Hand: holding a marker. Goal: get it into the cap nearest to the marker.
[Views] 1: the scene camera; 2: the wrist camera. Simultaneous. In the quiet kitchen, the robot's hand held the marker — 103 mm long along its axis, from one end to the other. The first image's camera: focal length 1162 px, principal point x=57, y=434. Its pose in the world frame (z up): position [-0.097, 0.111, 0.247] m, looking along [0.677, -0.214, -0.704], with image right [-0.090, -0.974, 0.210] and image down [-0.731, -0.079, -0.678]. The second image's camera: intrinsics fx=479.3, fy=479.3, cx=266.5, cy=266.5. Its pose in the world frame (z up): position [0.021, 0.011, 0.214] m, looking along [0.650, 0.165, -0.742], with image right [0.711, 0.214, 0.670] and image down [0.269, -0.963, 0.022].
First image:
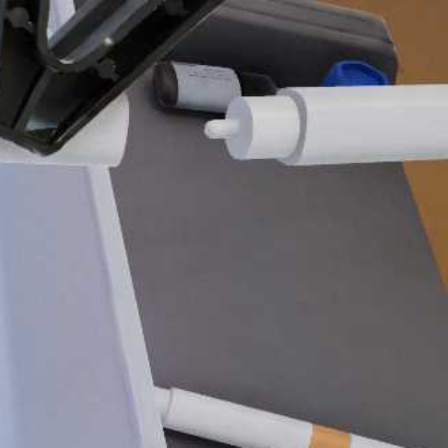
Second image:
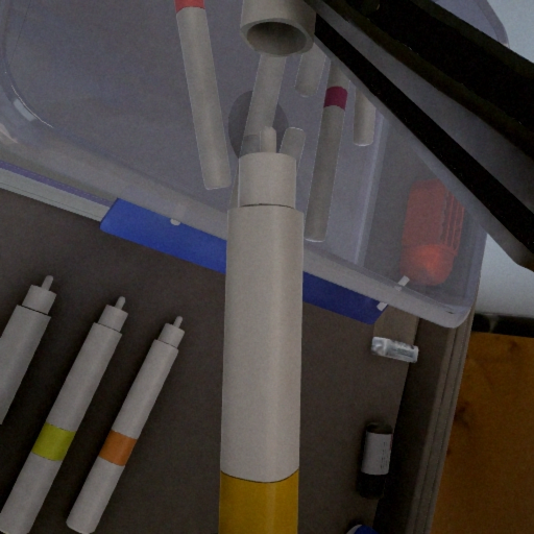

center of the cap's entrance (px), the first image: x=113, y=125
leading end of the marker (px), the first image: x=205, y=129
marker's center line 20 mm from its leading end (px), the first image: x=309, y=126
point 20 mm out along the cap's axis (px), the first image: x=223, y=131
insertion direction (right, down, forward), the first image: [-0.95, 0.03, -0.32]
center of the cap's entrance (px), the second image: x=276, y=39
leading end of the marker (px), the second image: x=268, y=126
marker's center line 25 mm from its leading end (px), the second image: x=264, y=264
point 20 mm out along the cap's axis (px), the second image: x=265, y=145
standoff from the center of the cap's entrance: 16.5 mm
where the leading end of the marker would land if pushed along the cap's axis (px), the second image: x=277, y=38
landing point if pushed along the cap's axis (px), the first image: x=113, y=124
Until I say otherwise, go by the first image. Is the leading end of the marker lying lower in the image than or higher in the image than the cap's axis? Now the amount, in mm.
higher, 0.2 mm
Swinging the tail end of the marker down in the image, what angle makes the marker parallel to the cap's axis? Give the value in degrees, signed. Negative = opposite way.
4.4
